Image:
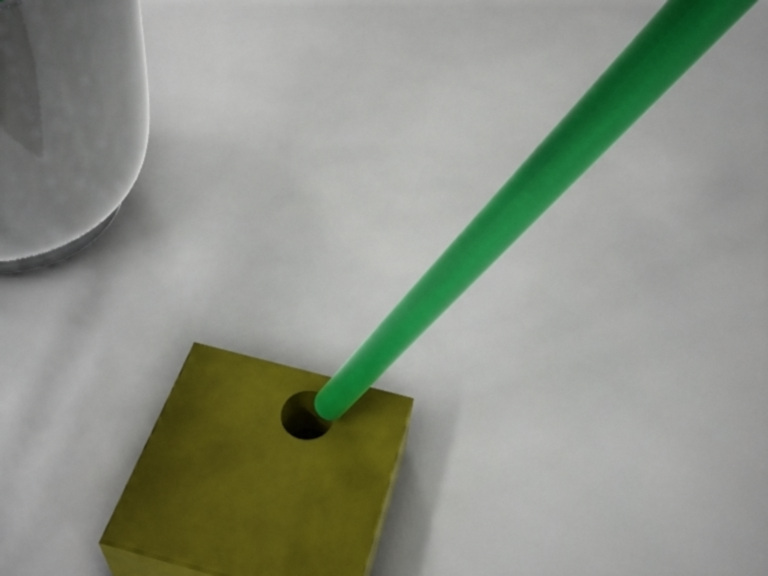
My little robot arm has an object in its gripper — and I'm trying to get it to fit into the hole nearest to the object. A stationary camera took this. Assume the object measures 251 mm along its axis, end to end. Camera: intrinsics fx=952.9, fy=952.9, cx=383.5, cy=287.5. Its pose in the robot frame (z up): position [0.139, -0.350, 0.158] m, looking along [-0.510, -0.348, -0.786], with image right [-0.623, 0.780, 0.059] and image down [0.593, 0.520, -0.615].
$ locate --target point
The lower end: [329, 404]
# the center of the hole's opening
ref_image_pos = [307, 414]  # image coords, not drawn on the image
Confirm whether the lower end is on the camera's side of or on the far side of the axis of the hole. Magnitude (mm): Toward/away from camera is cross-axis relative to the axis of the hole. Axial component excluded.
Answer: Far side, 1.0 mm
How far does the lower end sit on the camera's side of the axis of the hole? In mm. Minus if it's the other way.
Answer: -1.0
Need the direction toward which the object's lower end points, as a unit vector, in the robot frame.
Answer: [0.05, -0.35, -0.94]
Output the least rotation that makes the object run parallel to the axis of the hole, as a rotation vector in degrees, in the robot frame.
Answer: [20, 3, 0]
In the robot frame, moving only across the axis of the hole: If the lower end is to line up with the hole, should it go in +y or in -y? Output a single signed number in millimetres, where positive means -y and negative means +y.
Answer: 3.2
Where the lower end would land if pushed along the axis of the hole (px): [329, 411]
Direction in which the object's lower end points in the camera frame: [-0.36, 0.43, 0.83]
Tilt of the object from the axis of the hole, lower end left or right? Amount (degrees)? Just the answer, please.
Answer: Left, 17°
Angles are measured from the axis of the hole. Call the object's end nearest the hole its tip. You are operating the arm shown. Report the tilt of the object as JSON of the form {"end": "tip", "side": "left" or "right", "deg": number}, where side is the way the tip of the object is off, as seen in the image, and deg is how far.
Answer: {"end": "tip", "side": "left", "deg": 17}
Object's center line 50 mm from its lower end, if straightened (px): [333, 269]
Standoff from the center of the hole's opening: 3.2 mm
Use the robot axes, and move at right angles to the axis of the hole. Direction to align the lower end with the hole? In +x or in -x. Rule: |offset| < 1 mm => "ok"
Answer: +x
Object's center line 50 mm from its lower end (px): [411, 319]
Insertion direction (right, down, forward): [-0.06, 0.61, 0.79]
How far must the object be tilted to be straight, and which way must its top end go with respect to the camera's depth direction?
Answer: 11 degrees, top end away from the camera
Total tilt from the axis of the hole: 21°
